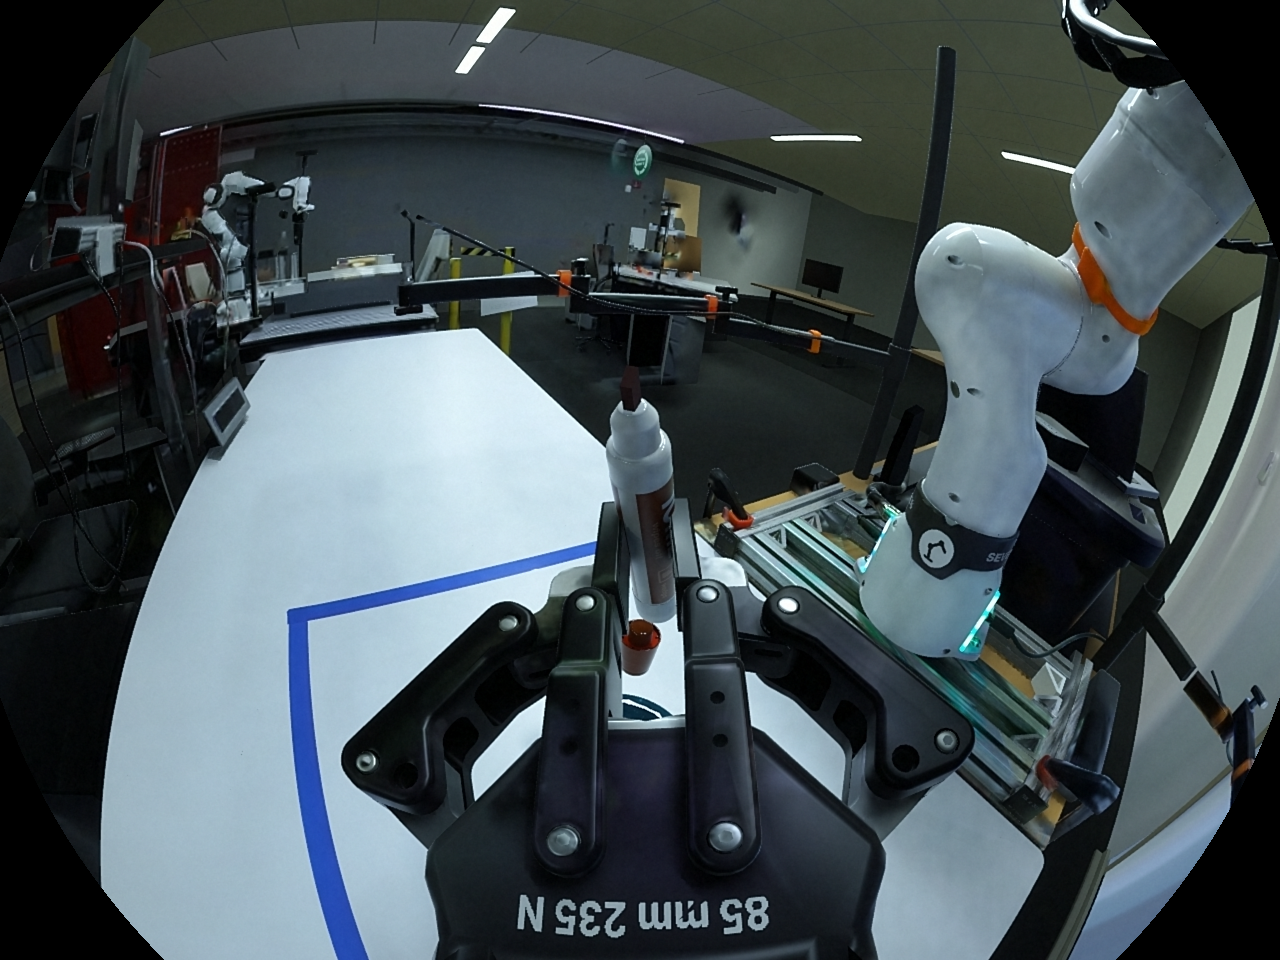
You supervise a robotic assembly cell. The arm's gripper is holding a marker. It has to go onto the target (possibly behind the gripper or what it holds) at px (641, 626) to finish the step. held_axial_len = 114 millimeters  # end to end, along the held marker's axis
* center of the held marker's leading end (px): (657, 604)
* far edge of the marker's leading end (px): (659, 585)
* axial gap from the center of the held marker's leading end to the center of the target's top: 15 mm
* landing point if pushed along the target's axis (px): (652, 627)

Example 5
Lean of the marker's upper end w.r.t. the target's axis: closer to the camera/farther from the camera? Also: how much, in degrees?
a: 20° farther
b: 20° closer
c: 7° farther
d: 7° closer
b

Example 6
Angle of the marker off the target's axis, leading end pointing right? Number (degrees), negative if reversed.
9

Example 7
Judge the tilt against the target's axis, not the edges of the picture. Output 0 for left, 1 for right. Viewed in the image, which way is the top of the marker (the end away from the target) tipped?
0
